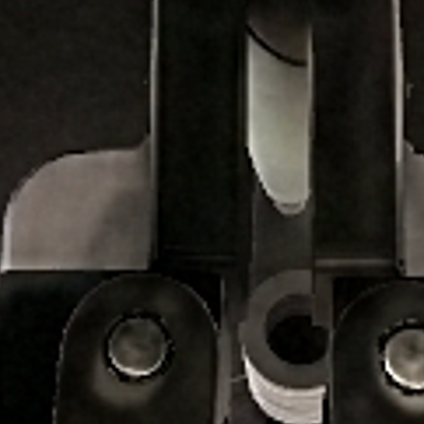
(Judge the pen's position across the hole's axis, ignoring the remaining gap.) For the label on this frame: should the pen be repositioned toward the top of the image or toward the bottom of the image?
Bottom
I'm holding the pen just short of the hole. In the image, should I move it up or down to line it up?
down
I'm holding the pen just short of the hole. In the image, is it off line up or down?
up
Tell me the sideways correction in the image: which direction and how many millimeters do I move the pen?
Right, 0.9 mm
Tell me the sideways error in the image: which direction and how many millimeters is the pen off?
Left, 0.9 mm
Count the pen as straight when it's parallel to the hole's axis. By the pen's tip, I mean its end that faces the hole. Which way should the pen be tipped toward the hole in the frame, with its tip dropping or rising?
rising
